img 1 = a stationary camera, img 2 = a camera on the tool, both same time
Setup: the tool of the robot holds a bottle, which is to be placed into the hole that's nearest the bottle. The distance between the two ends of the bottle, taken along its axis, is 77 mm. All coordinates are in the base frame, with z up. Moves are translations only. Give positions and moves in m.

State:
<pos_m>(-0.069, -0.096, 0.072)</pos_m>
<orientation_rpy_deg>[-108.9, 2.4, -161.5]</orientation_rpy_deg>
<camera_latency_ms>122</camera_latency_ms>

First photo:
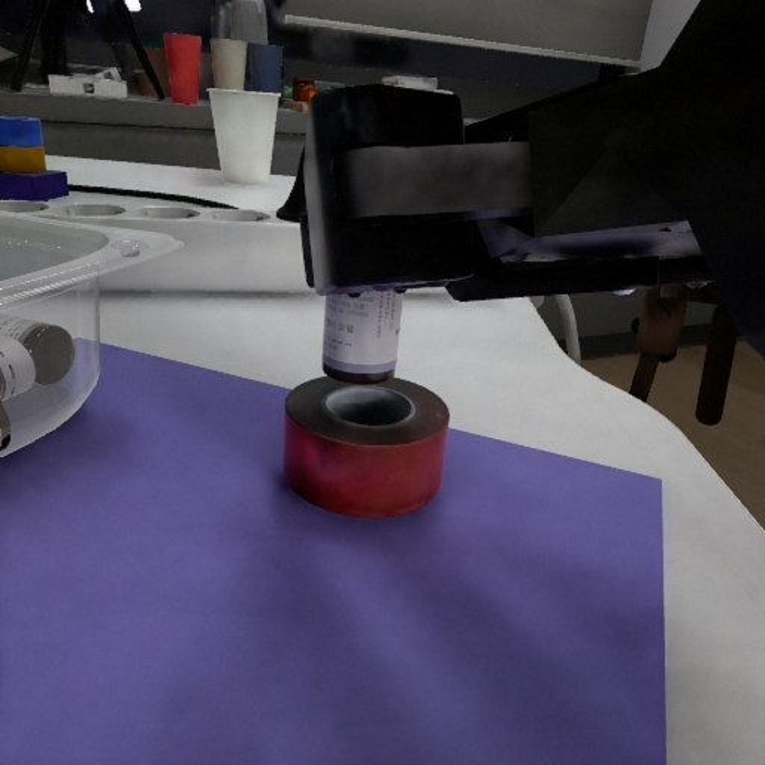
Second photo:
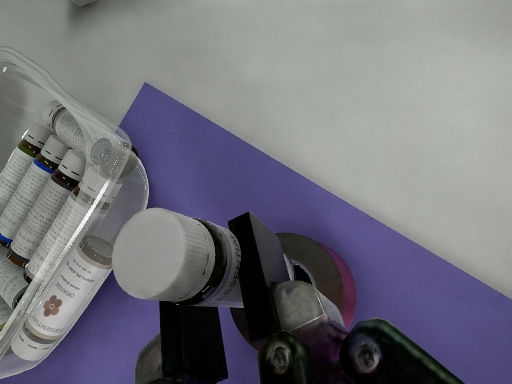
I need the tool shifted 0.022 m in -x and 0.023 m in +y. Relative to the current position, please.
(-0.022, 0.023, 0.000)
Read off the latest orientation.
[-108.9, 2.4, -161.5]
